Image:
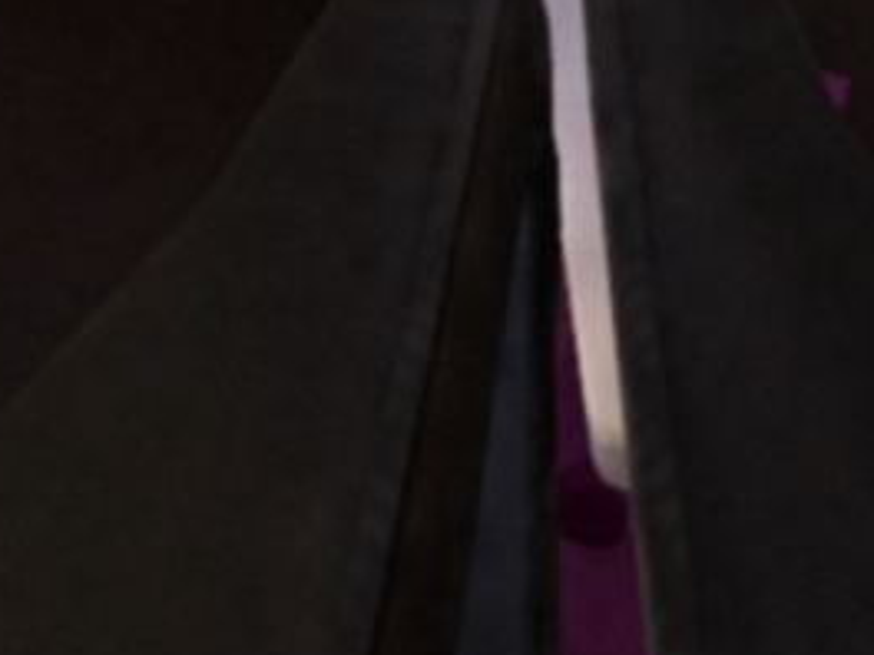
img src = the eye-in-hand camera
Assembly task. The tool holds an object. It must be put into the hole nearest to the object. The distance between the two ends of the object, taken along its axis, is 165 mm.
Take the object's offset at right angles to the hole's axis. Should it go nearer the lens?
Yes

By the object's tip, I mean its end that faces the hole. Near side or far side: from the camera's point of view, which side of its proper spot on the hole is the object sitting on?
Far side

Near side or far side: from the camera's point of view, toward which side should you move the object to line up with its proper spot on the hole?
Near side

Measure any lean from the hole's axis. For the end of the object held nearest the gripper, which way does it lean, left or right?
left

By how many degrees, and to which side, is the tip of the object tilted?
3.1° to the right

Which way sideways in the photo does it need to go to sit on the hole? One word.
left

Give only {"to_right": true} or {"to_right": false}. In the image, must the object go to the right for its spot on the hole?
{"to_right": false}
